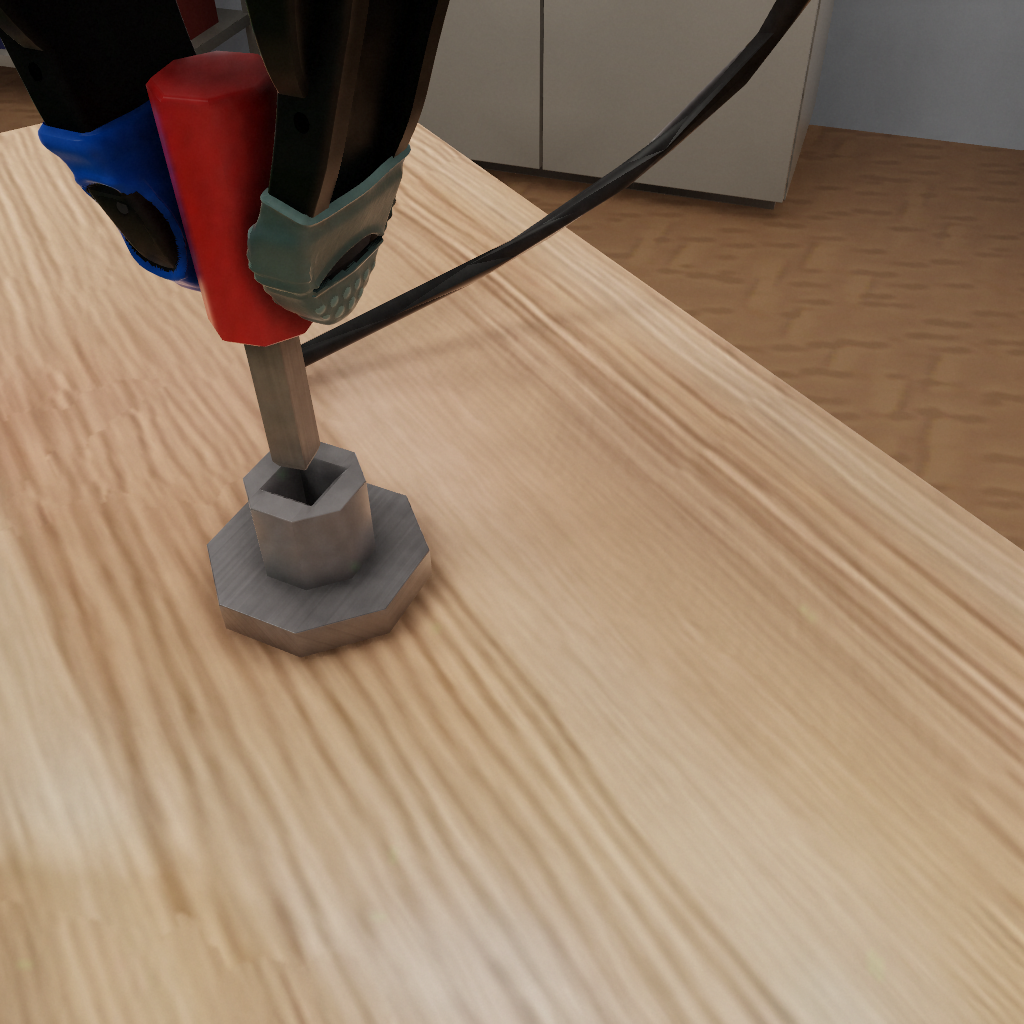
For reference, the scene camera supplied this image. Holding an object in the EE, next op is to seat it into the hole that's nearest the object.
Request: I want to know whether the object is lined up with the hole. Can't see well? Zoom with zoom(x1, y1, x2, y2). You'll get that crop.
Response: zoom(200, 380, 410, 590)
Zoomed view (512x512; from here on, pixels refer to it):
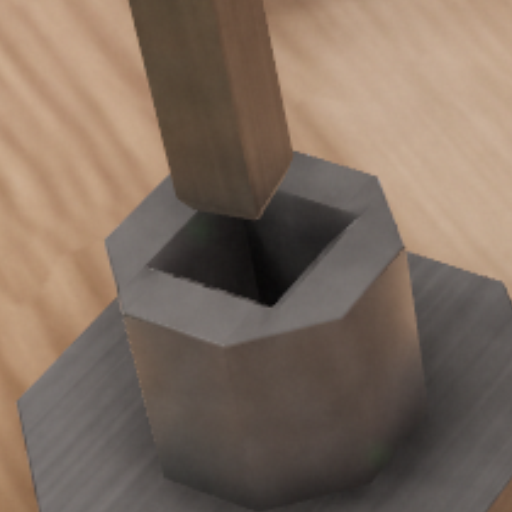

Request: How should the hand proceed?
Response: Roll the object 10° clockwise, as seen from its tail end. Then push it straight in.

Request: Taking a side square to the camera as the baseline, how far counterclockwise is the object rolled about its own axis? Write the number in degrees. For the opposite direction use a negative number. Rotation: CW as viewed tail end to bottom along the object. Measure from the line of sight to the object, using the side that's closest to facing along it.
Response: -31
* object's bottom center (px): x=239, y=194
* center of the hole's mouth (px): x=253, y=241
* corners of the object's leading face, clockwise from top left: x=217, y=161, x=295, y=173, x=262, y=228, x=182, y=215
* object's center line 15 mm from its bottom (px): x=207, y=51
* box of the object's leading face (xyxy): [182, 161, 295, 228]
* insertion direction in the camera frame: [0.01, 0.73, 0.69]
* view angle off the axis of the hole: 50°
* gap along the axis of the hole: 5 mm
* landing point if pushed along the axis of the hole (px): x=248, y=241
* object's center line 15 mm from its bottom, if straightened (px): x=210, y=50
